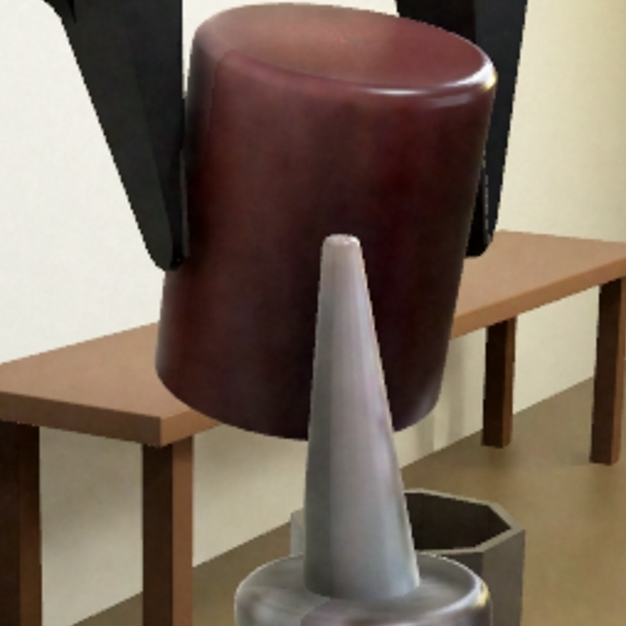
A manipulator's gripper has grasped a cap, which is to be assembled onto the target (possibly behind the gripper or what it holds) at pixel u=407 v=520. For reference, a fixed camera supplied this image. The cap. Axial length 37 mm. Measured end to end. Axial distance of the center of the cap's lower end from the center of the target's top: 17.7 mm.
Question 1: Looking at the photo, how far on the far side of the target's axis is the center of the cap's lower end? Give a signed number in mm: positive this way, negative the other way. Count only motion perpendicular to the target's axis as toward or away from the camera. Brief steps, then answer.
Bottom at (298, 376), target at (407, 520)
Gap along the axis ≈ 17.7 mm
Pushed straight on, it lands at (295, 534)
Its miss has a component of 15.8 px closer to the camera
Scale that way ≈ 2.65 px/mm
Offset = 15.8 / 2.65 = 6.0 mm
=> -6.0

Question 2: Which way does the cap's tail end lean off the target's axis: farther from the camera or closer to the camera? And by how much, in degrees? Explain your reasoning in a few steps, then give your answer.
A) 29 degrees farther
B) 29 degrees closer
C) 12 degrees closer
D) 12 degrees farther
If it were straight, the cap would be seen about 77° from end-on
It's seen about 65° from end-on
Its tail end leans 77 - 65 = 12° closer to the camera, so its bottom points farther from the camera
=> C

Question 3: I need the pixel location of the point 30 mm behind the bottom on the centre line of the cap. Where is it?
(332, 106)
